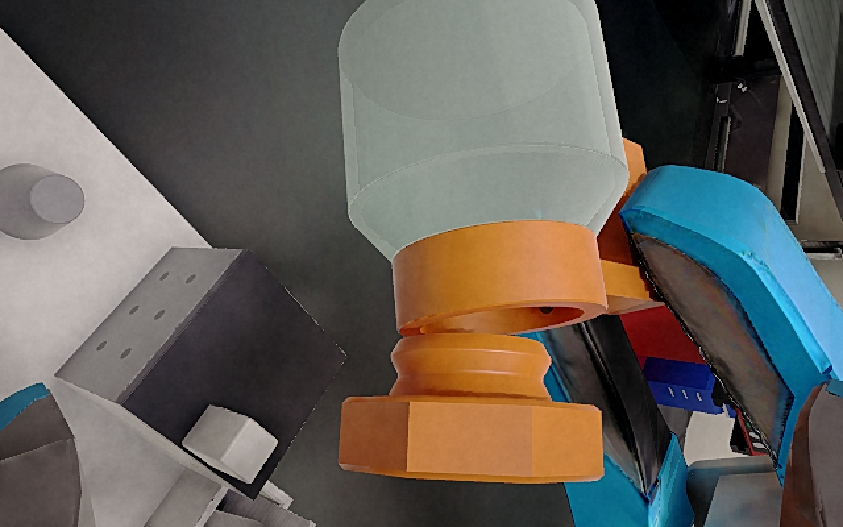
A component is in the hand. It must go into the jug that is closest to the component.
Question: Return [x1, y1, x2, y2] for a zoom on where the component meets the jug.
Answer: [310, 167, 670, 527]
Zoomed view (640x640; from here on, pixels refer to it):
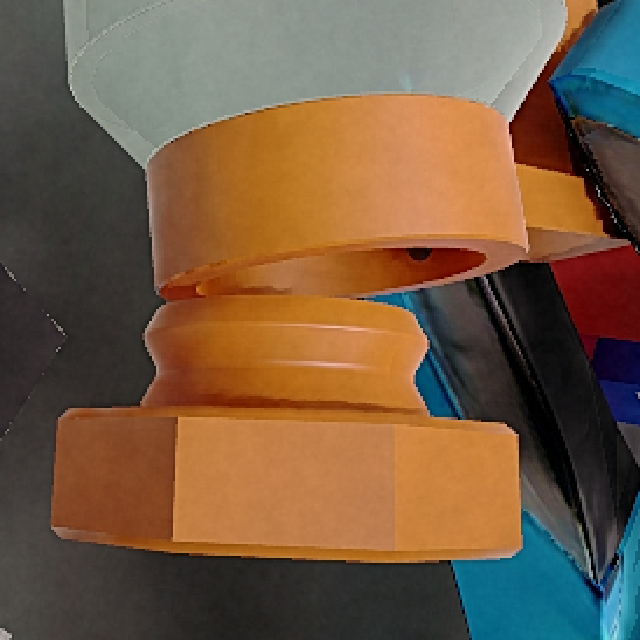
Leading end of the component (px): (284, 315)
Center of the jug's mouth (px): (339, 277)
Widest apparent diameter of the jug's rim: 294 px
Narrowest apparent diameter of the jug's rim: 43 px
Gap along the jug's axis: 3.6 mm
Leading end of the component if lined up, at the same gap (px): (343, 310)
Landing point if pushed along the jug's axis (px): (281, 281)

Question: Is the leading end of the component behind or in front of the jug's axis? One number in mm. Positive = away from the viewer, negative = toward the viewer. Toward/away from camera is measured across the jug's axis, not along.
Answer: -1.1

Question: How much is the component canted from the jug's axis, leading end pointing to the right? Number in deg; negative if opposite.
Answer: 7

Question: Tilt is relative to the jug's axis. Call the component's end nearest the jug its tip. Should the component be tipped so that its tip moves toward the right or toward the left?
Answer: Its tip should move toward the left.

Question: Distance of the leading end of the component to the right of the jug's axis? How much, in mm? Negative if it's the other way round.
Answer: -6.3

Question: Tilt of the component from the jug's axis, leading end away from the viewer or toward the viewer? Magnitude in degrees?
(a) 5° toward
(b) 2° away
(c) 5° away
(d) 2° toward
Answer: b

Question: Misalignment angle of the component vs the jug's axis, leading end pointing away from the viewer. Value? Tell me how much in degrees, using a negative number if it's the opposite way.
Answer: 2
